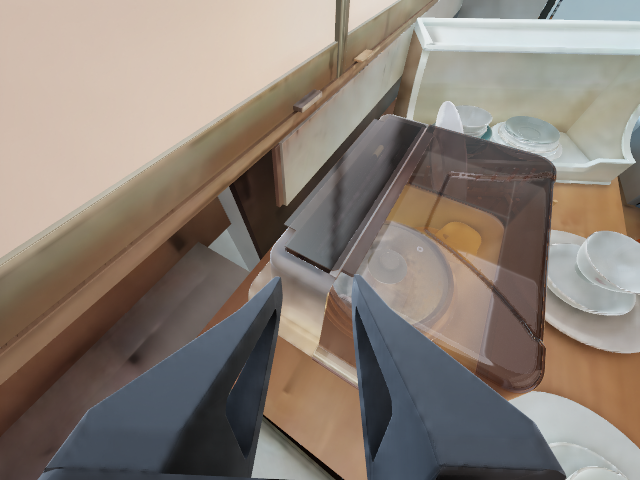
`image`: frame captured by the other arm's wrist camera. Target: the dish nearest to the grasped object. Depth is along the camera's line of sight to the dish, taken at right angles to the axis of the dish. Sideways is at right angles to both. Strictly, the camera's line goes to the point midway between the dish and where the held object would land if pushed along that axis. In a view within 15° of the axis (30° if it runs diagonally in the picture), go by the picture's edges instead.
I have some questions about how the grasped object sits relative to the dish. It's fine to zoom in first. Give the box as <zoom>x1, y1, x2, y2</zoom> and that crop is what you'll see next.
<zoom>460, 170, 640, 350</zoom>
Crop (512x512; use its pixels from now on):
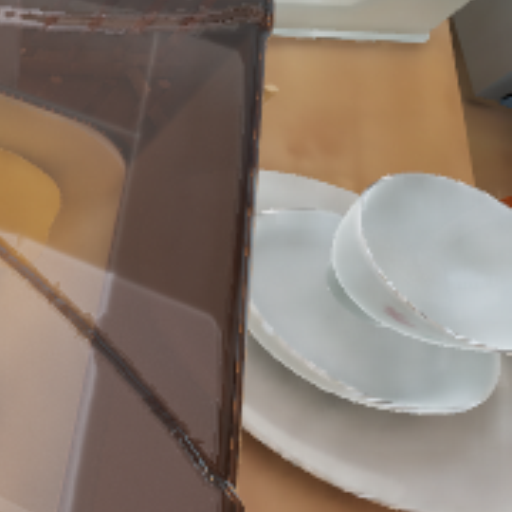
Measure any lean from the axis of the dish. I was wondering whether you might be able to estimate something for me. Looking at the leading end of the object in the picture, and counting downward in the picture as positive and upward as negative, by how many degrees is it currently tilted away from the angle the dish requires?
-7°
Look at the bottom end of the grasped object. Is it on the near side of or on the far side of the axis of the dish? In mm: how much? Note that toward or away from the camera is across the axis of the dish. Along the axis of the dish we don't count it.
Hard to tell from this view: somewhere between 1 mm to the far side and 12 mm to the far side. A closer look or another angle would help.
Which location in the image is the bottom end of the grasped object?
(366, 290)
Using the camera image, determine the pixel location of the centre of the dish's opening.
(360, 300)
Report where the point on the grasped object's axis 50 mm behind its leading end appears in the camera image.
(449, 262)
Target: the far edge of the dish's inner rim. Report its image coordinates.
(433, 264)
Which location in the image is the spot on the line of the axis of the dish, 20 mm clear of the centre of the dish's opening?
(389, 286)
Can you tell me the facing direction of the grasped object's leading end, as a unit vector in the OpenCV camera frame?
[0.00, 0.46, 0.89]
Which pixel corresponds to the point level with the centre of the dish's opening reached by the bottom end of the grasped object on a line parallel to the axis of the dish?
(360, 293)
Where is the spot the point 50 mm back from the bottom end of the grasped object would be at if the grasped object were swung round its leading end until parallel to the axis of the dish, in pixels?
(441, 252)
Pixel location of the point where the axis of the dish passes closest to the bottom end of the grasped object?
(367, 297)
